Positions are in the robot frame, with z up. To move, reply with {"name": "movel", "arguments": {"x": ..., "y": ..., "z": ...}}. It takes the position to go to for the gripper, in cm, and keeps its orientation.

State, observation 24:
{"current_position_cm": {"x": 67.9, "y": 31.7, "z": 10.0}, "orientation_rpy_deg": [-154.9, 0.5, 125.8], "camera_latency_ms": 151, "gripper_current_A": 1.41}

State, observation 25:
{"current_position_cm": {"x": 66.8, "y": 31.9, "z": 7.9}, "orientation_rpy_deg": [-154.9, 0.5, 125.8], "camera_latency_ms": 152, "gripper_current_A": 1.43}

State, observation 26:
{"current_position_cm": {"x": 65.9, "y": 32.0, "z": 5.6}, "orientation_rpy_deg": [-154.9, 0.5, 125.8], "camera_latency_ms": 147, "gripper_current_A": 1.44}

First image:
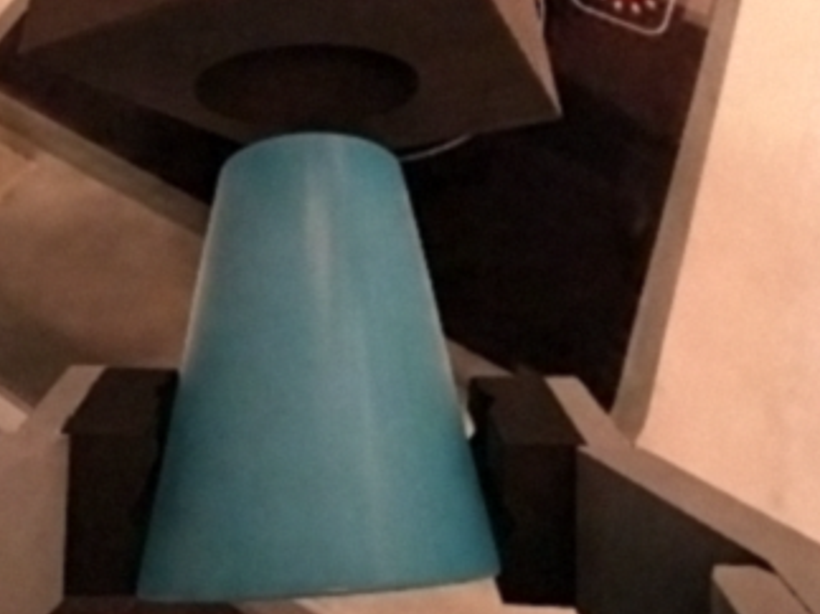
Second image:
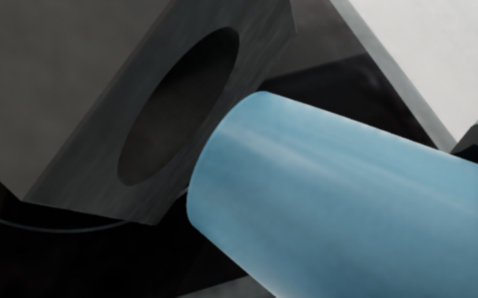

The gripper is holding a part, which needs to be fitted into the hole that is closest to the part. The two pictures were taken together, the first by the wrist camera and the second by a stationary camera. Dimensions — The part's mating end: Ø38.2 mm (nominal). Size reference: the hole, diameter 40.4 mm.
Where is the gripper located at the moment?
{"x": 65.9, "y": 32.0, "z": 5.6}
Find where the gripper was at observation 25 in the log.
{"x": 66.8, "y": 31.9, "z": 7.9}
